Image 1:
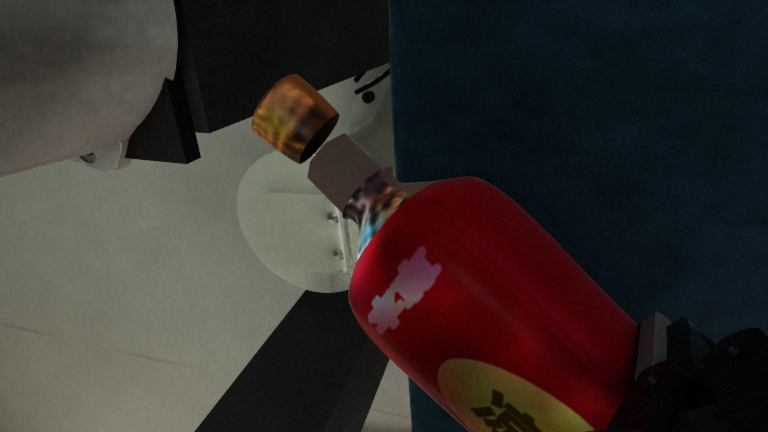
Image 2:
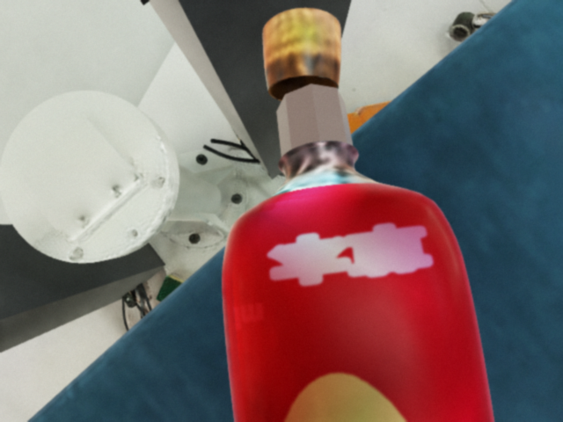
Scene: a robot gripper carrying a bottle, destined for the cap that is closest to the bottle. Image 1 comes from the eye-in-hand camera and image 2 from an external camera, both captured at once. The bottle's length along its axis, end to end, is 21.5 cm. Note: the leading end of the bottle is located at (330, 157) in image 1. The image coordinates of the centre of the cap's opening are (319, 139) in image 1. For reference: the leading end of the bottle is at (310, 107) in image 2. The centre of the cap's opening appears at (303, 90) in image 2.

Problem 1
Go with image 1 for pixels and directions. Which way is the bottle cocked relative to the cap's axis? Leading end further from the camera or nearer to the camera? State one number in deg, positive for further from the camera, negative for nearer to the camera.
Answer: +17

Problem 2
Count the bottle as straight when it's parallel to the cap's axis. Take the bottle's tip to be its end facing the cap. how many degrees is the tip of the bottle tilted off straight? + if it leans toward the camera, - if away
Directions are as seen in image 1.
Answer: -17°

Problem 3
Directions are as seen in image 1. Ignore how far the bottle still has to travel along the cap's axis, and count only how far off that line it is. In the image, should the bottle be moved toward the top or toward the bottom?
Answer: Top

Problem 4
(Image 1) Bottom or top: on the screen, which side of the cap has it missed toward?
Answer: bottom

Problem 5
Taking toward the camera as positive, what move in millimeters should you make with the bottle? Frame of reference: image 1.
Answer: -10 mm

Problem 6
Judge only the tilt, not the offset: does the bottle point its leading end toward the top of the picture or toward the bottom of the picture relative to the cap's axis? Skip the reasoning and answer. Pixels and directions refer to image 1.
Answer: Up
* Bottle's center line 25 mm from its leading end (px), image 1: (372, 198)
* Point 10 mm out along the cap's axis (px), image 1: (337, 154)
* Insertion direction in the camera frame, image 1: [-0.77, -0.63, -0.05]
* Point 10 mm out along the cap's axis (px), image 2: (303, 115)
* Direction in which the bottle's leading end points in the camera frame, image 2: [-0.09, -0.94, 0.33]
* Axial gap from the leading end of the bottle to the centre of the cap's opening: 10 mm
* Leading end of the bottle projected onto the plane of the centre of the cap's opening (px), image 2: (309, 79)
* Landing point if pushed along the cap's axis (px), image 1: (311, 141)

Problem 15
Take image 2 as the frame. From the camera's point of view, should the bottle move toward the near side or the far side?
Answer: Toward the far side.

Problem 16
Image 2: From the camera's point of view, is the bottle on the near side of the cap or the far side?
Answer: The near side.
